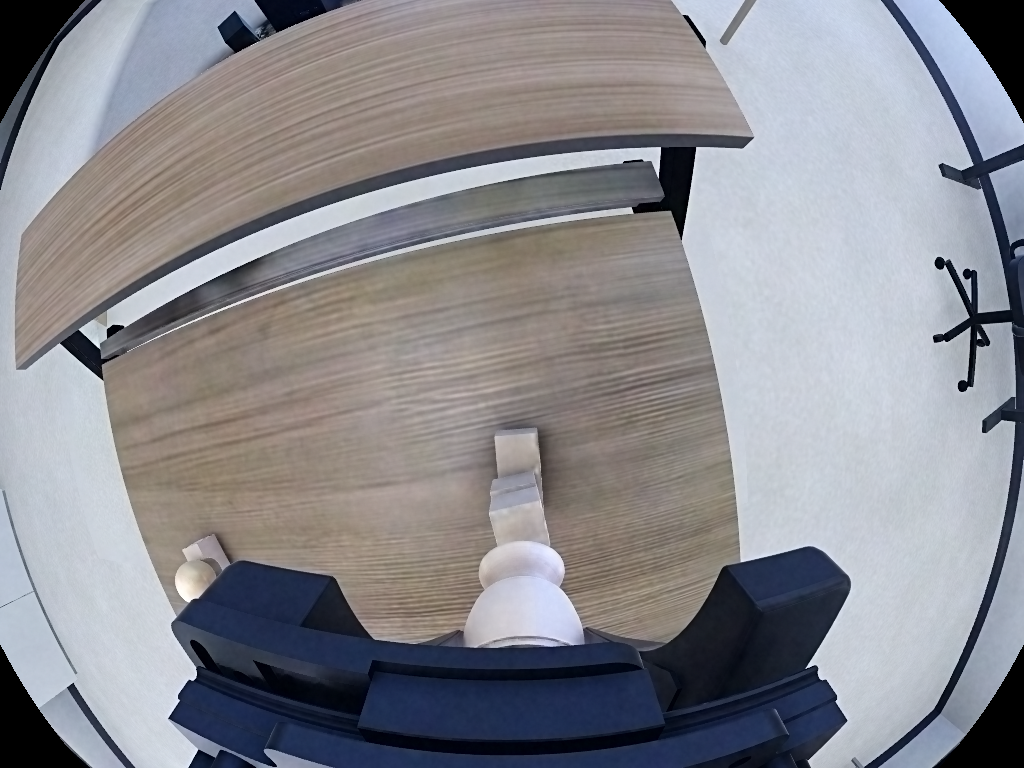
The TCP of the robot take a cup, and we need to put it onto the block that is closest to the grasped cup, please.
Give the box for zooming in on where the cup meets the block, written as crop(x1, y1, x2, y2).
crop(440, 490, 660, 710)
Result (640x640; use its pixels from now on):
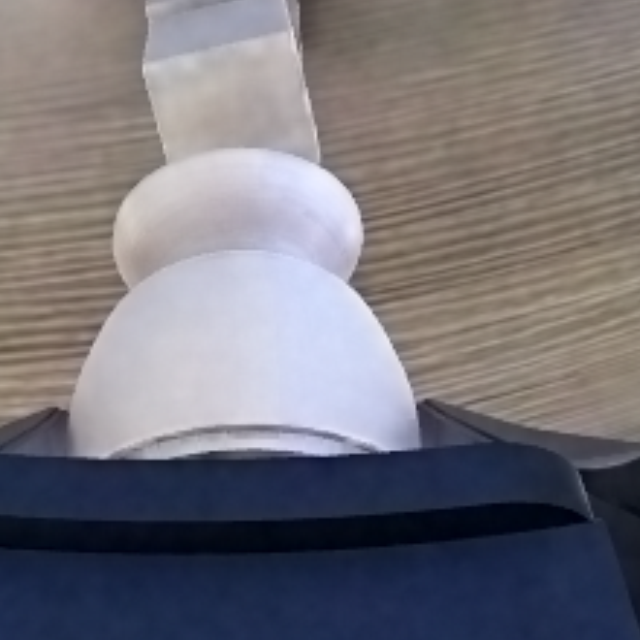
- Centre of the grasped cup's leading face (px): (237, 237)
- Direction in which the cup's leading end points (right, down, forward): [0.00, -0.29, 0.96]
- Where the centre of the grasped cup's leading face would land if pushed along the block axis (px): (233, 153)
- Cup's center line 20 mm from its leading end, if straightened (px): (240, 300)
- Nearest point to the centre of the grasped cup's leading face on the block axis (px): (236, 199)
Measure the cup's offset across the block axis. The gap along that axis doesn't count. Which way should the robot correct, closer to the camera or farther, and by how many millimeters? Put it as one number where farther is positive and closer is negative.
-7 mm
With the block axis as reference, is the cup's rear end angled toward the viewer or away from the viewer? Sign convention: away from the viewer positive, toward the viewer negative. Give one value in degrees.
14.9
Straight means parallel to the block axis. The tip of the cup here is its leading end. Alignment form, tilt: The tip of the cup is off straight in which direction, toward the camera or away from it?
The tip is off straight by 14.9° toward the camera.
